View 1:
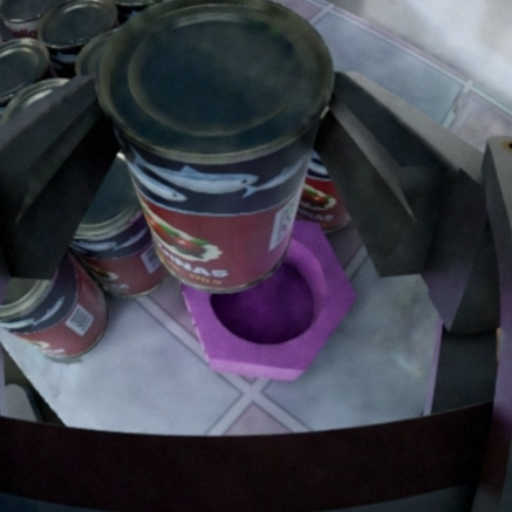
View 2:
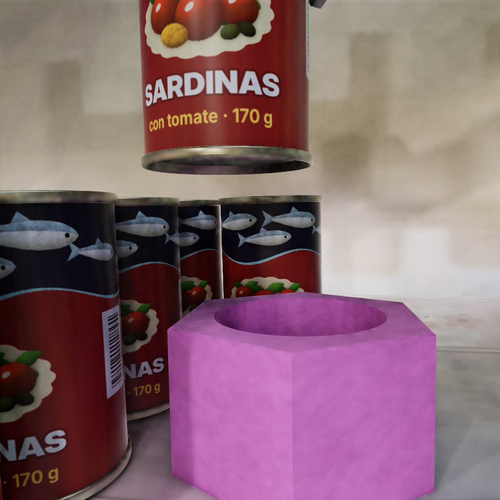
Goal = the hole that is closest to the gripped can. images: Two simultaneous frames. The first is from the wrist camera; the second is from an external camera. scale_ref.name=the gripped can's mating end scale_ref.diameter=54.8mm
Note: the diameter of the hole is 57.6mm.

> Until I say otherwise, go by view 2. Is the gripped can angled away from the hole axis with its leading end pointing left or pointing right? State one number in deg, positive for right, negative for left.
-0.1
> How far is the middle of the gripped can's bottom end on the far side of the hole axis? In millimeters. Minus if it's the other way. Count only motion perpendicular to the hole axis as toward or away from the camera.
-4.0
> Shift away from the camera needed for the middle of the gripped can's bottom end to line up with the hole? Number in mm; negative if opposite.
+4.0
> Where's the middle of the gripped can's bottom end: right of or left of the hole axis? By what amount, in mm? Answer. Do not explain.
left, 22.7 mm
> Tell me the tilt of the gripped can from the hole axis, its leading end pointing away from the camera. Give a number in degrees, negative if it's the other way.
+0.6
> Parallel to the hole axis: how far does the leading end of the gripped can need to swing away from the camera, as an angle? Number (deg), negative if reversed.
-0.6
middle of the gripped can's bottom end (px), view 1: [221, 226]
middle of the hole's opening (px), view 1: [267, 286]
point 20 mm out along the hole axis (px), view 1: [270, 272]
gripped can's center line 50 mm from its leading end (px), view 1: [218, 152]
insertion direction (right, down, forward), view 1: [0.01, 0.56, 0.83]
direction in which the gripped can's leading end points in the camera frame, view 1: [0.02, 0.56, 0.83]
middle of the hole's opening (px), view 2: [298, 313]
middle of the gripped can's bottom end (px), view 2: [228, 167]
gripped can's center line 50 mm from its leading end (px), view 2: [224, 7]
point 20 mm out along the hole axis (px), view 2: [298, 255]
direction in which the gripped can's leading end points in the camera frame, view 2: [0.02, 1.00, 0.08]
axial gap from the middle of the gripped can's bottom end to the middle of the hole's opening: 49.1 mm
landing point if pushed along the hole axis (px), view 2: [231, 316]
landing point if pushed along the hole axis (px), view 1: [223, 270]
